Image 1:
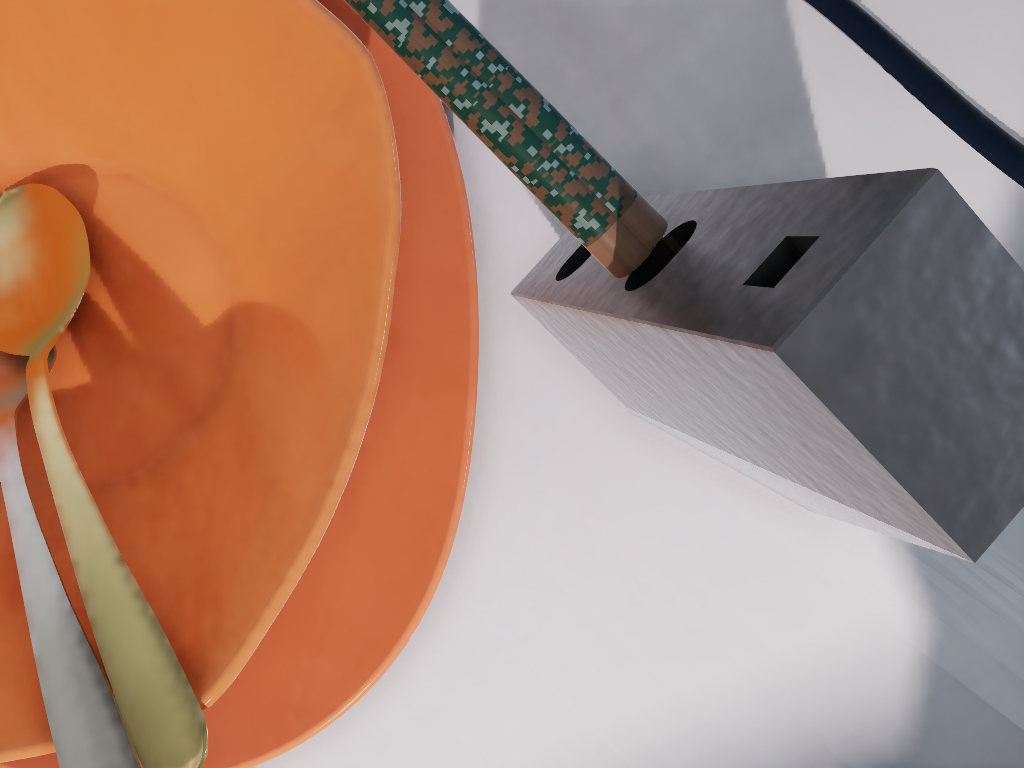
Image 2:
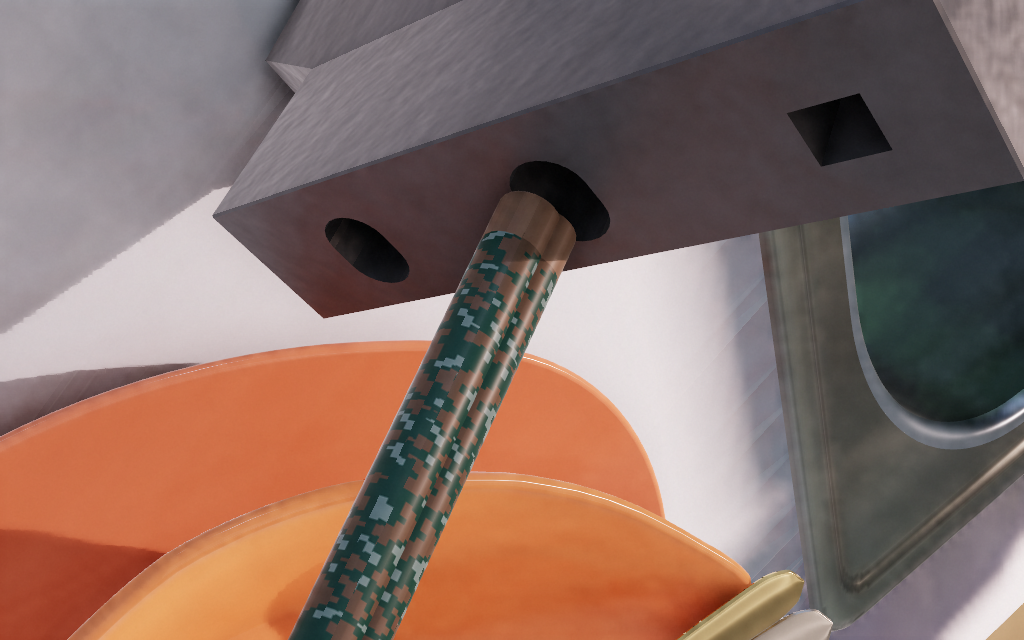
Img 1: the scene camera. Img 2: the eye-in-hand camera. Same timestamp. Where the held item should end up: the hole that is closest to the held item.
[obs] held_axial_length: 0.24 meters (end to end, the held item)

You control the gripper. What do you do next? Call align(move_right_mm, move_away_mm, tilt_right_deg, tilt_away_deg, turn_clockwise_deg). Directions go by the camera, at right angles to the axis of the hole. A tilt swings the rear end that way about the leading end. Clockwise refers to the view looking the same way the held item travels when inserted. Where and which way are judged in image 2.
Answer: align(1.7, -3.5, 0, -1, 0)
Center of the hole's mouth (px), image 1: (660, 255)
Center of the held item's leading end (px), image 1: (643, 252)
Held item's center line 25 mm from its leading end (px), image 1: (544, 151)
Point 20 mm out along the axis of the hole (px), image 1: (581, 173)
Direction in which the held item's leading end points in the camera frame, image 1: [0.71, 0.66, 0.25]
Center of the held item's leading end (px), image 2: (539, 218)
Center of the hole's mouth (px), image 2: (559, 202)
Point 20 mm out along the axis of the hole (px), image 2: (511, 307)
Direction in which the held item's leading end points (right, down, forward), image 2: [0.36, -0.78, 0.51]
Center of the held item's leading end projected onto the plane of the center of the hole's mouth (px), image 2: (542, 210)
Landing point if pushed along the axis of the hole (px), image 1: (649, 258)
